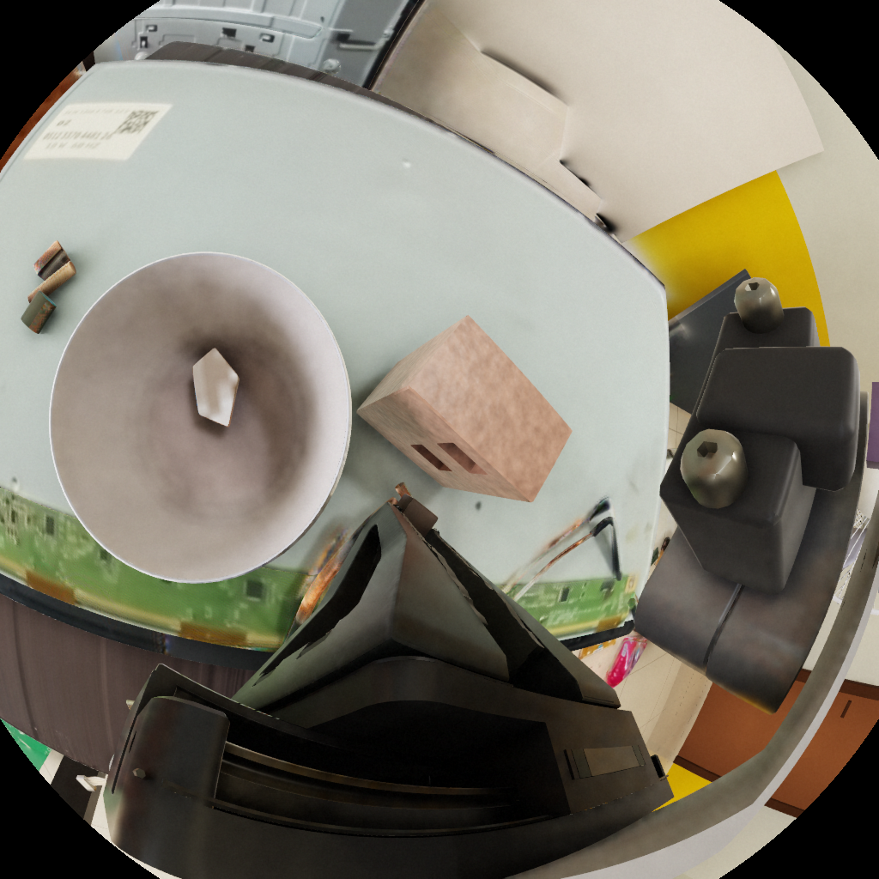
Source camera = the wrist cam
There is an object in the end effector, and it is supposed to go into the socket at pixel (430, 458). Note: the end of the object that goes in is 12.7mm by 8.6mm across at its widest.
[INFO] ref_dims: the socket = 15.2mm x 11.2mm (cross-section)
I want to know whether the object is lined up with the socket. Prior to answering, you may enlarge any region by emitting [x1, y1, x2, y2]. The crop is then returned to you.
[370, 400, 520, 550]
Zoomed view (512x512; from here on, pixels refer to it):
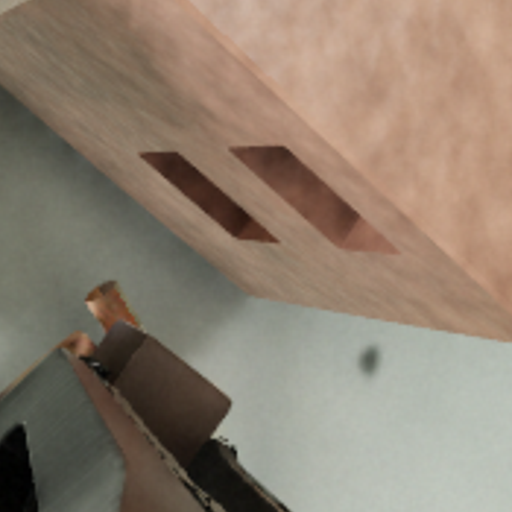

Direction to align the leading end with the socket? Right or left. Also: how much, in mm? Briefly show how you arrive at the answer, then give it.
Leading end at (177, 358), socket at (207, 197)
Gap along the axis ≈ 16.3 mm
Pushed straight in, it lands at (268, 228)
Its miss has a component of 67.5 px right
Scale that way ≈ 9.65 px/mm
Offset = 67.5 / 9.65 = 7.0 mm
So: 7.0 mm left

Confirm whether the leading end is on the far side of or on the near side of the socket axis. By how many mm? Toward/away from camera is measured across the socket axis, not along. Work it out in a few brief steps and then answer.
Leading end at (177, 358), socket at (207, 197)
Gap along the axis ≈ 16.3 mm
Pushed straight in, it lands at (268, 228)
Its miss has a component of 10.0 px to the near side
Scale that way ≈ 2.42 px/mm
Offset = 10.0 / 2.42 = 4.1 mm
So: 4.1 mm to the near side

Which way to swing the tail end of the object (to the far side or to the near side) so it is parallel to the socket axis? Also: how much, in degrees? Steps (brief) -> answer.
If it were straight, the object would be seen about 83° from end-on
It's seen about 87° from end-on
Its tail end leans 87 - 83 = 4° to the far side, so its leading end points to the near side
So: 4° to the near side

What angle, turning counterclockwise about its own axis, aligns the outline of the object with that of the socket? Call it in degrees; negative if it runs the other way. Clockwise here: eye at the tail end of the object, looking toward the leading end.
3

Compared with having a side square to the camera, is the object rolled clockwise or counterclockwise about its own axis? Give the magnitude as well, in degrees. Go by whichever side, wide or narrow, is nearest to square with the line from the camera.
26° clockwise

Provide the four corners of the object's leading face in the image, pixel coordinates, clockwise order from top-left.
(117, 314), (148, 332), (238, 402), (203, 382)

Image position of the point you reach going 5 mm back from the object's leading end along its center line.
(146, 398)

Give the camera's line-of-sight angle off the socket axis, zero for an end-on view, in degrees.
76

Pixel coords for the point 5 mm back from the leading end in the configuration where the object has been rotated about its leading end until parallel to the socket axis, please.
(148, 399)
